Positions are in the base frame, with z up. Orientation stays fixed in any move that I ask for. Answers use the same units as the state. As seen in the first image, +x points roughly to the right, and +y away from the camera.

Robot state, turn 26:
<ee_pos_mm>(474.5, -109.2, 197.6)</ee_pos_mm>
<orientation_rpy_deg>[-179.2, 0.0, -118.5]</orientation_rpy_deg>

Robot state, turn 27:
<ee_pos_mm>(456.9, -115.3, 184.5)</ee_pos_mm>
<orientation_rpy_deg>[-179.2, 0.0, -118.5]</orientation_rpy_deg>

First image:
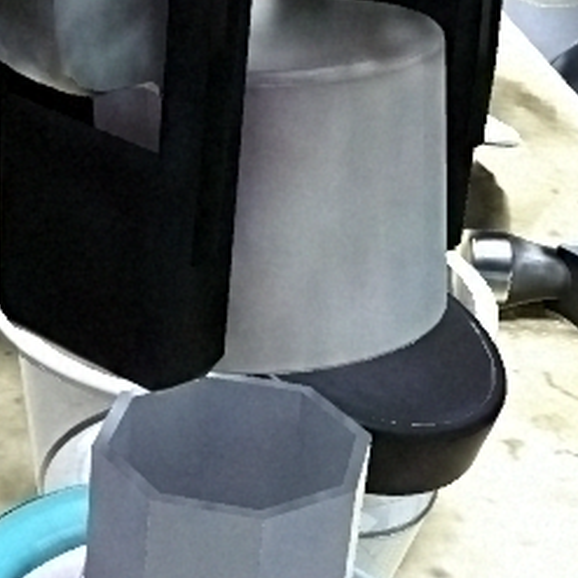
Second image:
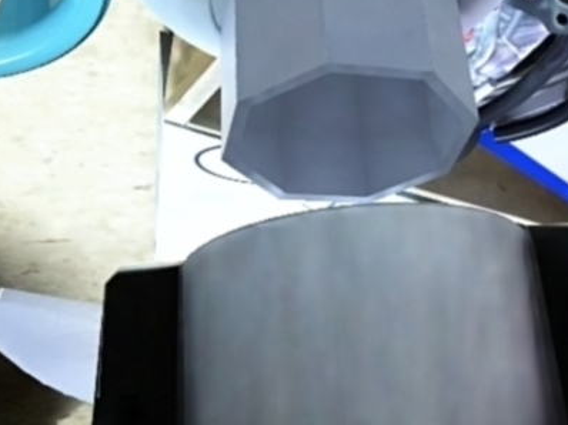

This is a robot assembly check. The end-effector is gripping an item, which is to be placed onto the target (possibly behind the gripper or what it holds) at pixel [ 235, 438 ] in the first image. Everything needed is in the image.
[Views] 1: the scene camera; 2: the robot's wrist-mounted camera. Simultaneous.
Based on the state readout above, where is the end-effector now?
(456.9, -115.3, 184.5)
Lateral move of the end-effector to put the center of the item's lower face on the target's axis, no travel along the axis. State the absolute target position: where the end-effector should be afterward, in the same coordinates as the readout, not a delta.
(454.8, -114.6, 184.5)
